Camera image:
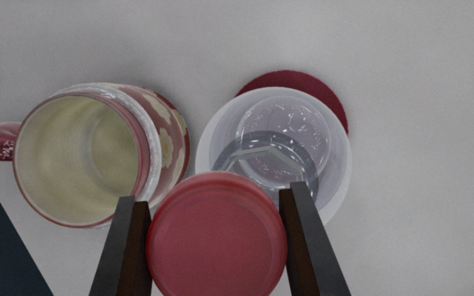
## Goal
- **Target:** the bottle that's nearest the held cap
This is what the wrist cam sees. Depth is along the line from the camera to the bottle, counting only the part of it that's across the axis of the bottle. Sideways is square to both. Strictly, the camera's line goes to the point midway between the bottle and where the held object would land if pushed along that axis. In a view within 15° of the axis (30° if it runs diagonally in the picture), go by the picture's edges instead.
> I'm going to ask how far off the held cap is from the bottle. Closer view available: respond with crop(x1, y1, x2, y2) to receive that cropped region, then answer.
crop(100, 36, 360, 296)
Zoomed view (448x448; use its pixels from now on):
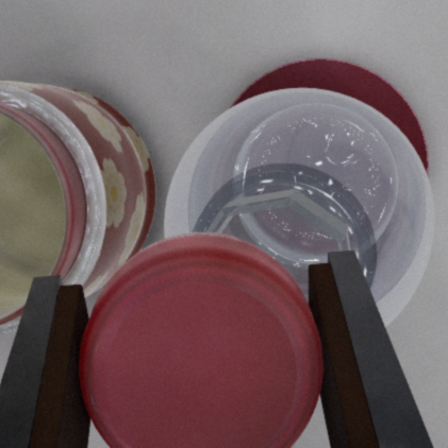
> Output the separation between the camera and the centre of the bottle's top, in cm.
12.6 cm
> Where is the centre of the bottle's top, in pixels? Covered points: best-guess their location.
(270, 283)
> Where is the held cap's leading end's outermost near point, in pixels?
(254, 244)
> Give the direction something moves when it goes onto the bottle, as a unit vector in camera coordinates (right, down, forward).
[0.14, -0.09, 0.99]
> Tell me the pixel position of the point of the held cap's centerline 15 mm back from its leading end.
(201, 368)
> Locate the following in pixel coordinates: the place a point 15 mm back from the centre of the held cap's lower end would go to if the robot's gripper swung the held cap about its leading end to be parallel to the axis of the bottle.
(181, 368)
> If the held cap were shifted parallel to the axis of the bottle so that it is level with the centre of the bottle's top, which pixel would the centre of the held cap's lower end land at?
(208, 327)
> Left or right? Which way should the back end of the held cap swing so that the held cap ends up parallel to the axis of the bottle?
Left
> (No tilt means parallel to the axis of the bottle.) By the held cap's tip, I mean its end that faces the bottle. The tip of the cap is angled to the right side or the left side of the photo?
It is angled to the left side.
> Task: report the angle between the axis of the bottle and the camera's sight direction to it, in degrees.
13°
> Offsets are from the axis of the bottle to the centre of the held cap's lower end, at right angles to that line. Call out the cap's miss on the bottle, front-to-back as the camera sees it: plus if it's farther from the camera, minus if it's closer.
+11 mm
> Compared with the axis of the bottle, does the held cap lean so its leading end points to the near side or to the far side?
Far side
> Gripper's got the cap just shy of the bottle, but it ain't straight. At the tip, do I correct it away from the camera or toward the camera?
Toward
